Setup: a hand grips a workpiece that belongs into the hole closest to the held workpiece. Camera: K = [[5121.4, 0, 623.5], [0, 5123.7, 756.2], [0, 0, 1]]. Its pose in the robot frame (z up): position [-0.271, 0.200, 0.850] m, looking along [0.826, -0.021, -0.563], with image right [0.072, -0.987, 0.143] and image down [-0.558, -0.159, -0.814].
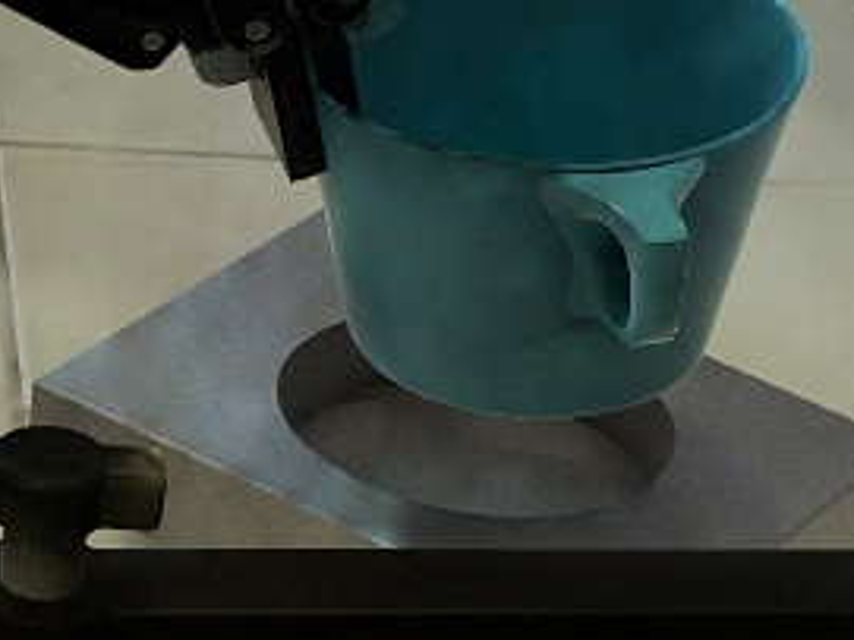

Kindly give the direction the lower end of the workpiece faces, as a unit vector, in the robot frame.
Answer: [0.02, -0.08, -1.00]

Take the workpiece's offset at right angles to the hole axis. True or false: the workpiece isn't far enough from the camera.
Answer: True

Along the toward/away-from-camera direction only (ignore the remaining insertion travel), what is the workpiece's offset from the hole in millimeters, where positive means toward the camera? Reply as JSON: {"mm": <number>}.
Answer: {"mm": 9.4}

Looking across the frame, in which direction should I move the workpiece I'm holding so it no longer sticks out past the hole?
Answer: To the left.

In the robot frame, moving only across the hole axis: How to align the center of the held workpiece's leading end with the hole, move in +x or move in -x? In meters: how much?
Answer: +x, 0.0093 m

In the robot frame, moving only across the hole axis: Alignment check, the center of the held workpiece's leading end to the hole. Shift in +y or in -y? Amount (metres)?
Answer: +y, 0.0075 m

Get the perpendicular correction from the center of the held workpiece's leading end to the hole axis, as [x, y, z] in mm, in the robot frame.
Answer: [9.3, 7.5, 0.0]

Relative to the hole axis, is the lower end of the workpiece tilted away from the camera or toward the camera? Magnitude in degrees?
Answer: Away, 1°

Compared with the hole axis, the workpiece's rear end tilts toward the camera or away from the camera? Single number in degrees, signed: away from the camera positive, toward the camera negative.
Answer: -1

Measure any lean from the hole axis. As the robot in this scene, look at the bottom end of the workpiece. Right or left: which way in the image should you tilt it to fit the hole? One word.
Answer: left

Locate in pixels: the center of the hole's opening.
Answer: [477, 410]

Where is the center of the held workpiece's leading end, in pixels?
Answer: [527, 333]

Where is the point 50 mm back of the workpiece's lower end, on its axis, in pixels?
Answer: [540, 102]

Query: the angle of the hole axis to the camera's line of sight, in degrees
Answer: 59°

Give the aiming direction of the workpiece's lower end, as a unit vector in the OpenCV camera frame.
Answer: [-0.06, 0.81, 0.58]

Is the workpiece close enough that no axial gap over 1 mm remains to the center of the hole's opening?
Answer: No

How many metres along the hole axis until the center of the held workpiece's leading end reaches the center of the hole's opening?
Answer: 0.0241 m

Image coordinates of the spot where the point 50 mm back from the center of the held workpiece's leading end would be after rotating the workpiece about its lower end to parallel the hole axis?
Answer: [562, 103]

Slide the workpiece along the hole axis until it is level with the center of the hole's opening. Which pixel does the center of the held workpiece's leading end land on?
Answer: [510, 440]
